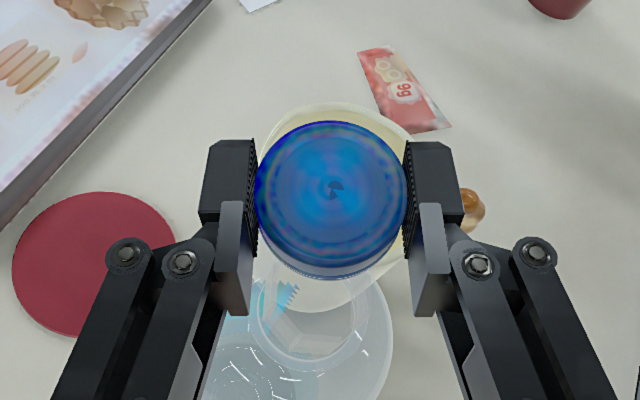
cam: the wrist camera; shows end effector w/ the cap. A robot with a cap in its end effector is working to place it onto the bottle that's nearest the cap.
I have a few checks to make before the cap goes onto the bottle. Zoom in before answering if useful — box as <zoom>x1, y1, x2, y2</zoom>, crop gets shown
<zoom>140, 30, 500, 390</zoom>
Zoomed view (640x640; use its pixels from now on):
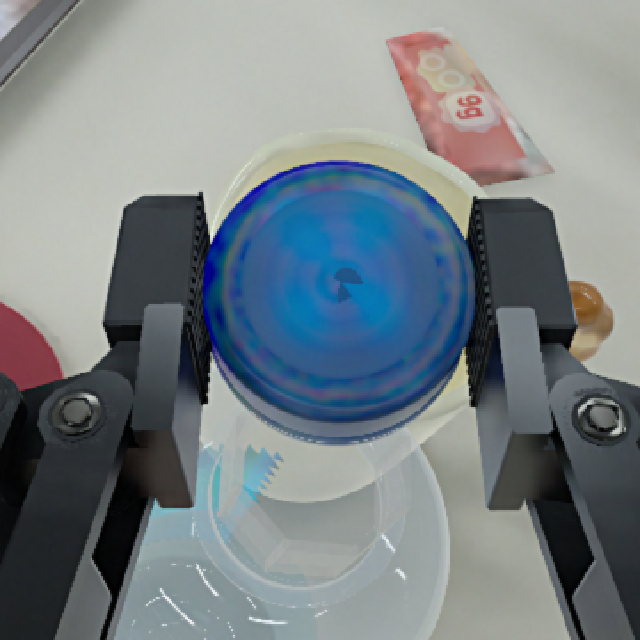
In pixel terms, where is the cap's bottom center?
[335, 323]
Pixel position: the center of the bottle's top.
[324, 462]
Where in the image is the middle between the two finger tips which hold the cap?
[337, 229]
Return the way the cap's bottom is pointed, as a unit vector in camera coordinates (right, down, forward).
[-0.01, 0.29, 0.96]
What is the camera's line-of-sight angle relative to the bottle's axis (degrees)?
22 degrees
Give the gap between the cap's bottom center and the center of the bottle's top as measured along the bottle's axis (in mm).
15.1 mm
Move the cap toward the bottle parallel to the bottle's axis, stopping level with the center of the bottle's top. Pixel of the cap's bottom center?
[309, 369]
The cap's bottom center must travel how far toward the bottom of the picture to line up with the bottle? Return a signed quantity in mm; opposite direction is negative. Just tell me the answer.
13.3
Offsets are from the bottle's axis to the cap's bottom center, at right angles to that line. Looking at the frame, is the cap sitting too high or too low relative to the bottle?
Too high
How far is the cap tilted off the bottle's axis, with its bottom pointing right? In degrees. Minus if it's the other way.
12
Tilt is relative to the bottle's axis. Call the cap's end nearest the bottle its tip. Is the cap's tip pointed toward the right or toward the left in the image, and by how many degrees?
Toward the right, 12°
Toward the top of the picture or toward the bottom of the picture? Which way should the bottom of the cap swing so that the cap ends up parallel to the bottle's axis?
Down
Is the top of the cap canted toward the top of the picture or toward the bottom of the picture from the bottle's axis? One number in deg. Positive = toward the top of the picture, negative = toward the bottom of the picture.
-10
